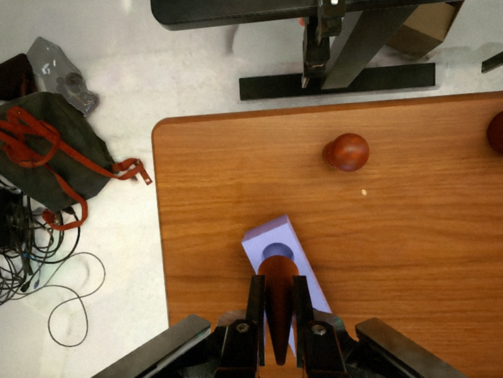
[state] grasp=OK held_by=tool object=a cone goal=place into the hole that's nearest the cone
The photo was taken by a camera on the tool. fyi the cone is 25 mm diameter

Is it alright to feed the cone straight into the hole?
Not yet. Move the cone 9.1 mm farther from the camera. Then guide it straight in.

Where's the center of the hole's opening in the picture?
(277, 258)

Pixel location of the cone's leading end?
(278, 275)

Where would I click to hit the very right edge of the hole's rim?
(294, 259)

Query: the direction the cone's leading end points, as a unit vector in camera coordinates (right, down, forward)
[0.08, -0.11, 0.99]

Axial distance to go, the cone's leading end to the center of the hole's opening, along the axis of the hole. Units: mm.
56.6 mm

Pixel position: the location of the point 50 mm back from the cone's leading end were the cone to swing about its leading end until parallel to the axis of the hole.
(278, 319)

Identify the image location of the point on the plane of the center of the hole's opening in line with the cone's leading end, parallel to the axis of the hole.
(278, 247)
